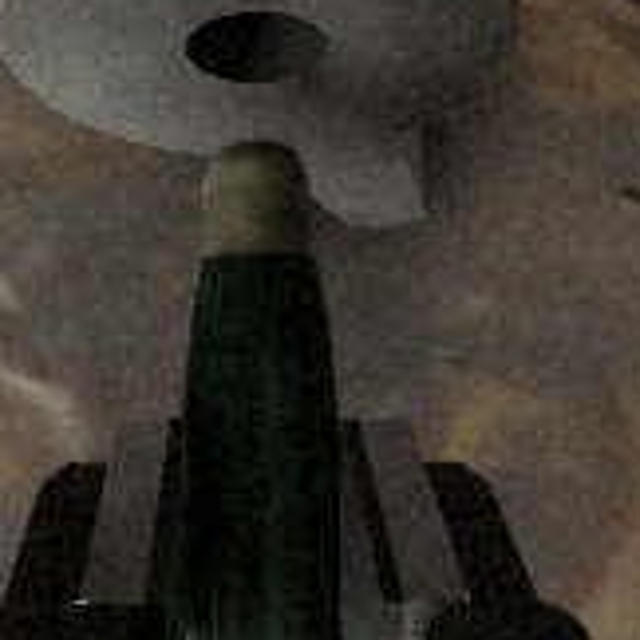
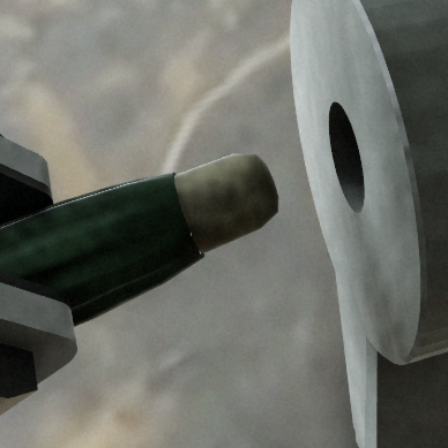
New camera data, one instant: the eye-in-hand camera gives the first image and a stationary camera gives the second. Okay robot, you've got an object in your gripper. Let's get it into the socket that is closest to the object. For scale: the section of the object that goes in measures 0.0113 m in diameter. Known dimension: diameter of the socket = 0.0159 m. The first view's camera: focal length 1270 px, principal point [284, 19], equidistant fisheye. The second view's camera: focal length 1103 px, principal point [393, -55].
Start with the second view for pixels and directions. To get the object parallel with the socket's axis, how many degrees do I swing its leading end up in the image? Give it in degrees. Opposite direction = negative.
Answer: -9
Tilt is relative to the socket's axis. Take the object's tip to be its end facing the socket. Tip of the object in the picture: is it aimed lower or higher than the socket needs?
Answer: higher
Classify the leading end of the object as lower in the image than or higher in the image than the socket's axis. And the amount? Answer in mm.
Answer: 0.9 mm lower
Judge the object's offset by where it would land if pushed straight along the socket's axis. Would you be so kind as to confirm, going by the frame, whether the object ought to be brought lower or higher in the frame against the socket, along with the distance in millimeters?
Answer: Higher, 0.9 mm
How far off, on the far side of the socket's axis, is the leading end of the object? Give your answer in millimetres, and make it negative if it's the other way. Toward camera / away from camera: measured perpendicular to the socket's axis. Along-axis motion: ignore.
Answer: 1.7
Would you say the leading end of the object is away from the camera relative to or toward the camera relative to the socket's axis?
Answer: away
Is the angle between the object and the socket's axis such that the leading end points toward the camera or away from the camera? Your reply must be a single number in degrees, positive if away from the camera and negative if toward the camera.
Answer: -12
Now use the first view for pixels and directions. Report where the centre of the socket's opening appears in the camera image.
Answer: [257, 49]
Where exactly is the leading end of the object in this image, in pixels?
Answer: [256, 142]
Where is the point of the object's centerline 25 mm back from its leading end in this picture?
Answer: [260, 377]
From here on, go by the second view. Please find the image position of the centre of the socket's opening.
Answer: [345, 157]
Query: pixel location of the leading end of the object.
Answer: [273, 180]
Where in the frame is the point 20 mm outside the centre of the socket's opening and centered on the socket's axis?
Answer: [206, 189]
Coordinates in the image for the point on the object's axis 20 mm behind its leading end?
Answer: [136, 235]
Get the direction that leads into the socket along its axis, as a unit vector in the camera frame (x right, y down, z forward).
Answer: [0.93, -0.16, 0.32]
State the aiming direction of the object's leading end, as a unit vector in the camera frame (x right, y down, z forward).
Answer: [0.93, -0.35, 0.14]
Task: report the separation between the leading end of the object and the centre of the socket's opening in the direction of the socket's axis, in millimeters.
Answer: 10.4
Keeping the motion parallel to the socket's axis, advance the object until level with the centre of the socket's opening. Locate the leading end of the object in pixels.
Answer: [344, 163]
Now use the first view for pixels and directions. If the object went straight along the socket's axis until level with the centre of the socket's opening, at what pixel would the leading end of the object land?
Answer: [255, 57]
